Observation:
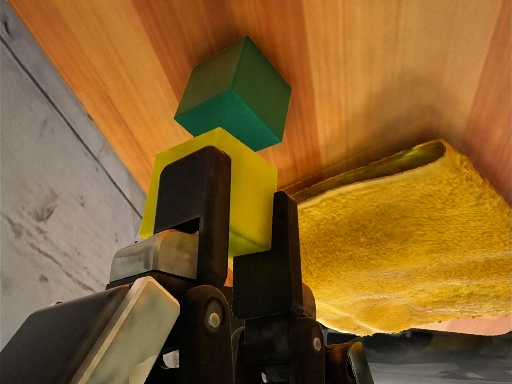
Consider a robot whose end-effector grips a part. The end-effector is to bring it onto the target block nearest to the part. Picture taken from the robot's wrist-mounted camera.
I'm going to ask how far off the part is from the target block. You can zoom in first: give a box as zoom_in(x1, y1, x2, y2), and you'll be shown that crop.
zoom_in(140, 10, 340, 210)
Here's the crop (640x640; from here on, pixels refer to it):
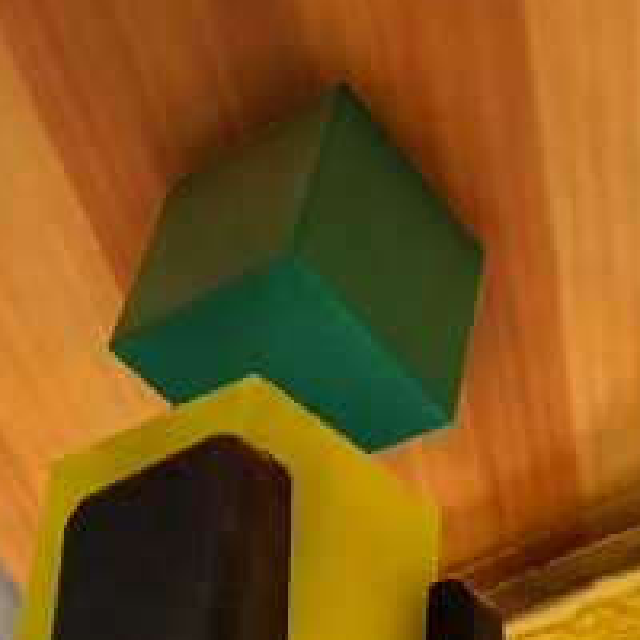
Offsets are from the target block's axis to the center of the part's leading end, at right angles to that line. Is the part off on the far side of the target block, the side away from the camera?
No
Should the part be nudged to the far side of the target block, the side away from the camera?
Yes
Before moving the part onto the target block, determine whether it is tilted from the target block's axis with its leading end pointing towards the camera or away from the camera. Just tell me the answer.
towards
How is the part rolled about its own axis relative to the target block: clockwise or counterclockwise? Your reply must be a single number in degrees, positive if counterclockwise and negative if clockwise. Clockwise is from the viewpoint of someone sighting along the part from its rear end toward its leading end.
-1.0
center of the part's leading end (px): [247, 484]
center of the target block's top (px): [280, 387]
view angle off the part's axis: 59.8 deg
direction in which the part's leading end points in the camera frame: [0.07, -0.89, 0.45]
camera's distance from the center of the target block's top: 15.4 cm
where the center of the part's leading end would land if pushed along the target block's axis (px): [283, 361]
